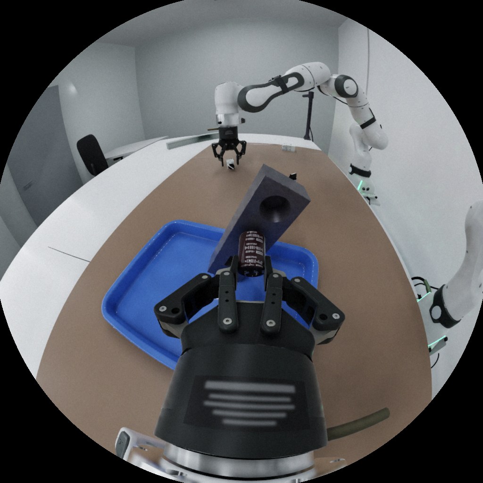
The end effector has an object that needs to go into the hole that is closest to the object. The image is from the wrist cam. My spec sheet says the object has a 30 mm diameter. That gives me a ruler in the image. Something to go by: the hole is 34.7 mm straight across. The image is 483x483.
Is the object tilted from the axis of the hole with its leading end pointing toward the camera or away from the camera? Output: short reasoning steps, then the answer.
Leading end at (252, 237)
30 mm back along its center line: (251, 260)
If it were straight, that would be at (251, 257)
The difference has a component of 3.7 px away from the camera
At about 0.6 px/mm, that's 3.7 / 0.6 = 6.2 mm
Its rear end leans asin(6.2 / 30) = 12° that way, so its leading end points toward the camera
So: Toward

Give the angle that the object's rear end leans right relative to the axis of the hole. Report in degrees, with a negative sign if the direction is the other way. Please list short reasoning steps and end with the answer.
Leading end at (252, 237)
30 mm back along its center line: (251, 260)
If it were straight, that would be at (251, 257)
The difference has a component of 0.4 px right
At about 0.94 px/mm, that's 0.4 / 0.94 = 0.4 mm
Its rear end leans asin(0.4 / 30) = 1° that way, so its leading end points left
So: 1

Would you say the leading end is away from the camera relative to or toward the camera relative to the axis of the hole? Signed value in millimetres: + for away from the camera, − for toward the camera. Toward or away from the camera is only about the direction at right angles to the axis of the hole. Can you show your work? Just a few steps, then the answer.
Leading end at (252, 237), hole at (252, 240)
Gap along the axis ≈ 6.4 mm
Pushed straight in, it lands at (252, 234)
Its miss has a component of 6.5 px toward the camera
Scale that way ≈ 0.6 px/mm
Offset = 6.5 / 0.6 = 10.8 mm
So: -10.8
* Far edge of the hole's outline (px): (251, 250)
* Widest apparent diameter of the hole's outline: 28 px
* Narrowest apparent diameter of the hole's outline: 20 px
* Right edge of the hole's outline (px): (266, 241)
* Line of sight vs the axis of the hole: 44 degrees
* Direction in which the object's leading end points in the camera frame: [0.06, -0.83, 0.55]
